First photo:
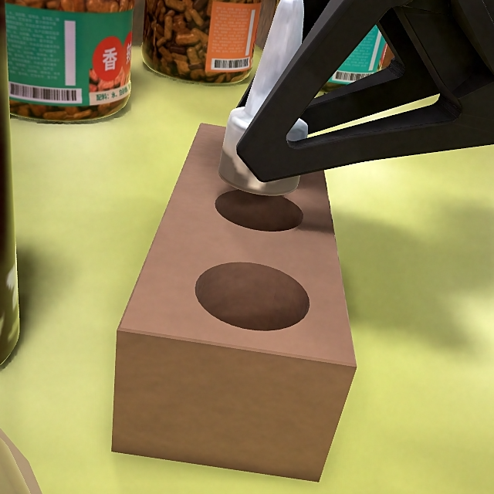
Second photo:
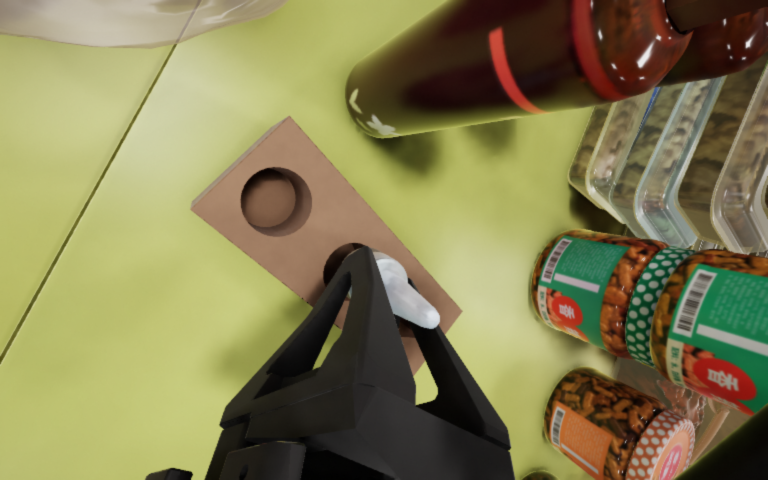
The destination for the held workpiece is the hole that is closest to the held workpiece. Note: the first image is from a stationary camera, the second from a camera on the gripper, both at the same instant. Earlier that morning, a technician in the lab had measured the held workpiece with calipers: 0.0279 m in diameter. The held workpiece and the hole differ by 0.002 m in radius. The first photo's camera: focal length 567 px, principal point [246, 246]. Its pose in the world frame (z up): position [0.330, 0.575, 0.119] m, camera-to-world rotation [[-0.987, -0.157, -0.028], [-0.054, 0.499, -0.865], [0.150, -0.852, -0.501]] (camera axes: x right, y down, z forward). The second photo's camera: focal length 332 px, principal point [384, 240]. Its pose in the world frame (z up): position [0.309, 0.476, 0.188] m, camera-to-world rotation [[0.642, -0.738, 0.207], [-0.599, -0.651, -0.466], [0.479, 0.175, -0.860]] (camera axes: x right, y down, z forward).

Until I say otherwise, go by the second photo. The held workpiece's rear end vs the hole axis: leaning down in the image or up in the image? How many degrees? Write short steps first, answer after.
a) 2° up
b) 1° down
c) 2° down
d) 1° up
Leading end at [363, 273]
50 mm back along its center line: [419, 312]
If it were straight, that would be at [420, 308]
The difference has a component of 3.3 px down in the image
At about 2.5 px/mm, that's 3.3 / 2.5 = 1.3 mm
Its rear end leans asin(1.3 / 50) = 1° that way, so its leading end points up in the image
=> b

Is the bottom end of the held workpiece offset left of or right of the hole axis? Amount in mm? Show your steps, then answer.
Leading end at [363, 273], hole at [352, 272]
Gap along the axis ≈ 11.7 mm
Pushed straight in, it lands at [354, 268]
Its miss has a component of 2.5 px right
Scale that way ≈ 1.74 px/mm
Offset = 2.5 / 1.74 = 1.4 mm
=> 1.4 mm right

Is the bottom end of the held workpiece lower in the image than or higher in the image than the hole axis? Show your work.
Leading end at [363, 273], hole at [352, 272]
Gap along the axis ≈ 11.7 mm
Pushed straight in, it lands at [354, 268]
Its miss has a component of 3.6 px up in the image
Scale that way ≈ 1.8 px/mm
Offset = 3.6 / 1.8 = 2.0 mm
=> higher
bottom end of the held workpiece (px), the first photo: [257, 178]
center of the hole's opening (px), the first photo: [259, 209]
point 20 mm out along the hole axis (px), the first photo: [268, 156]
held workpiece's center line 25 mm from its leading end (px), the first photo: [271, 108]
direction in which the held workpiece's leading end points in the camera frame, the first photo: [-0.17, 0.86, 0.49]
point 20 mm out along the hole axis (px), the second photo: [368, 282]
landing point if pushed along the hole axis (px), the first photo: [252, 208]

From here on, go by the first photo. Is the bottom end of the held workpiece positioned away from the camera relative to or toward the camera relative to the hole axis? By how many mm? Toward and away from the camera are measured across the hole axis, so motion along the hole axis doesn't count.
0.6 mm toward
